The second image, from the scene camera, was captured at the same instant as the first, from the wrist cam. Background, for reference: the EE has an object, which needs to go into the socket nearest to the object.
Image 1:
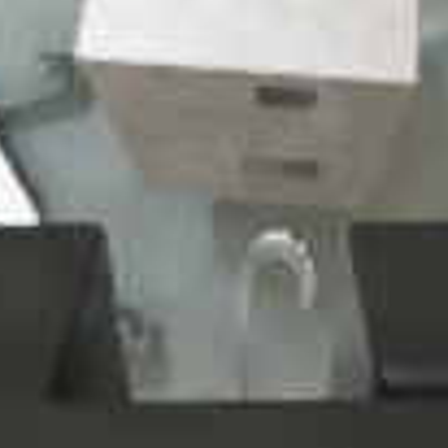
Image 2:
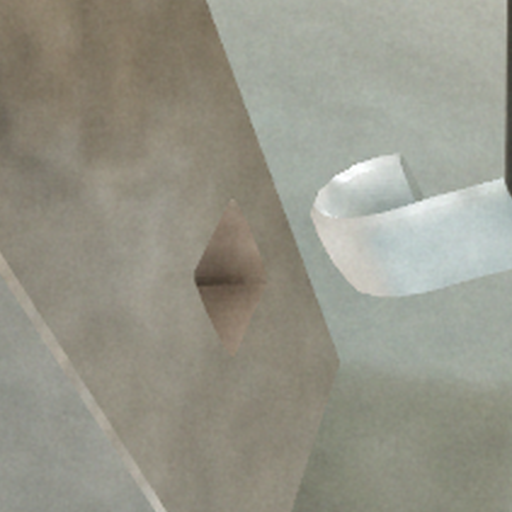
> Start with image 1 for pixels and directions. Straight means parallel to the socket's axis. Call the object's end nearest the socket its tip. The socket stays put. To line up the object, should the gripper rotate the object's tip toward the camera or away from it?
Rotate the tip 10° toward the camera.
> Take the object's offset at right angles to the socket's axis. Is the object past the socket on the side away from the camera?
No
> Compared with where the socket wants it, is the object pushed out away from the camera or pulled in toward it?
Pulled in
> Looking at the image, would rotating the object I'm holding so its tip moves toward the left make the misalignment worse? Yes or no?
Yes
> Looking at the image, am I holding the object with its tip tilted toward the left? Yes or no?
Yes
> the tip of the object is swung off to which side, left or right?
left
